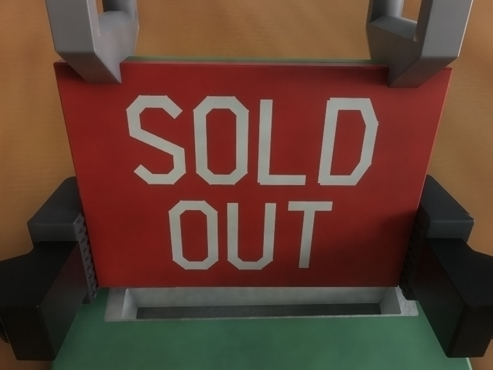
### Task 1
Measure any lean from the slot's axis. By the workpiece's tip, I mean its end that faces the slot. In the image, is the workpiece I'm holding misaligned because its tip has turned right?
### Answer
Yes
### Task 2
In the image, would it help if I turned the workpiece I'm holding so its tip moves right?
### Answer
No
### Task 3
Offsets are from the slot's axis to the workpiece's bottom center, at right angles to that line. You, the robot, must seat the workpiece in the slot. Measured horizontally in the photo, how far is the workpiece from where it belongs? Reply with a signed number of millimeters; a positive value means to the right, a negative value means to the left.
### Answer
-3.0 mm
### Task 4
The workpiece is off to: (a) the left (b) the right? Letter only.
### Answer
a
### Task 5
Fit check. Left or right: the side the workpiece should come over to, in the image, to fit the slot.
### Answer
Right
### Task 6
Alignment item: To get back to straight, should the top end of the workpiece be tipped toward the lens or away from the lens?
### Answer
The top end should be tipped 26° toward the lens.
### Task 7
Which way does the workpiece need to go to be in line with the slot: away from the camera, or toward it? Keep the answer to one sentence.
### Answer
It needs to go toward the camera.
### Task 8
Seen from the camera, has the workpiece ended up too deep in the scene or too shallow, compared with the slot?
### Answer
Too deep
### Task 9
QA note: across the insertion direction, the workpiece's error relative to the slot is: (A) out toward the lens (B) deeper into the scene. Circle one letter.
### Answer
B
